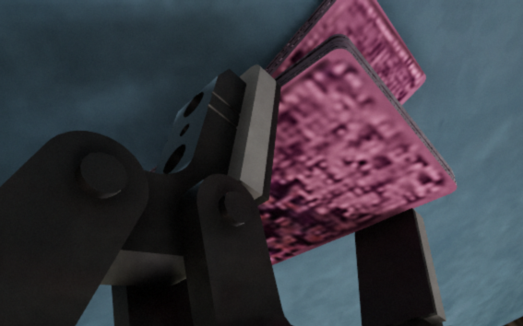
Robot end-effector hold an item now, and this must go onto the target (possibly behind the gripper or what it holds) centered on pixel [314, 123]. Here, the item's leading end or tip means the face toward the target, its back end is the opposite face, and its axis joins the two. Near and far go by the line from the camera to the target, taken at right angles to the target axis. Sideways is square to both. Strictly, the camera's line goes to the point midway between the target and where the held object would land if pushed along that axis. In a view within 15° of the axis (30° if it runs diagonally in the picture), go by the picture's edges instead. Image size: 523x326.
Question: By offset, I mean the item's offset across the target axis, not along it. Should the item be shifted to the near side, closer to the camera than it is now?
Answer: No
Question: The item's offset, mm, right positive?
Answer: -23 mm
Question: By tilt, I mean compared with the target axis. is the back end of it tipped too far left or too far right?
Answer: left
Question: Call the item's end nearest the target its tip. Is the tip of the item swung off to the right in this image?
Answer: Yes.
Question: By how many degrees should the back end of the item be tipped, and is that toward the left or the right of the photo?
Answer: 27°, toward the right.
